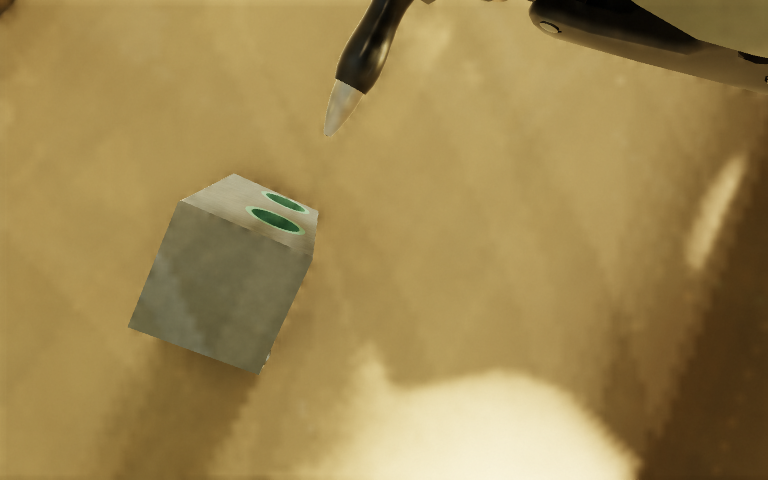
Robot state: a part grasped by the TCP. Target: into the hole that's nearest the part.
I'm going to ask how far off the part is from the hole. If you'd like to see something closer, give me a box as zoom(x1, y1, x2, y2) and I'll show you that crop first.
zoom(150, 0, 490, 340)
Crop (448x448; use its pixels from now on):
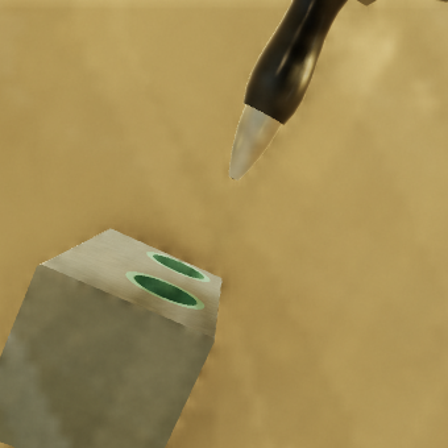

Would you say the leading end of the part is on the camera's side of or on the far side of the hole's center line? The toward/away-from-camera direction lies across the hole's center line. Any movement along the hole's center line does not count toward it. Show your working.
Leading end at (233, 179), hole at (165, 290)
Gap along the axis ≈ 33.1 mm
Pushed straight in, it lands at (178, 300)
Its miss has a component of 4.5 px towards the camera
Scale that way ≈ 0.87 px/mm
Offset = 4.5 / 0.87 = 5.2 mm
=> camera's side

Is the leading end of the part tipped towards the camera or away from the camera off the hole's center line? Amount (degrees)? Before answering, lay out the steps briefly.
If it were straight, the part would be seen about 89° from end-on
It's seen about 86° from end-on
Its back end leans 89 - 86 = 3° towards the camera, so its leading end points away from the camera
=> away, 3°

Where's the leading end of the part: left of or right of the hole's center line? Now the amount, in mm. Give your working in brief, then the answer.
Leading end at (233, 179), hole at (165, 290)
Gap along the axis ≈ 33.1 mm
Pushed straight in, it lands at (178, 300)
Its miss has a component of 15.6 px right
Scale that way ≈ 4.01 px/mm
Offset = 15.6 / 4.01 = 3.9 mm
=> right, 3.9 mm

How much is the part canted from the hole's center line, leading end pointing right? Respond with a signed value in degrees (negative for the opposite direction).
-1

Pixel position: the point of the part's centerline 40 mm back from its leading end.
(308, 20)

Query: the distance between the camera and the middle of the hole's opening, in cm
16.7 cm

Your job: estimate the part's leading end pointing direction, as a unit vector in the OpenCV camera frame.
[-0.46, 0.87, 0.20]

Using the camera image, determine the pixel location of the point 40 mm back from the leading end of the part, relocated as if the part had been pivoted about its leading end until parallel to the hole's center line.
(304, 20)
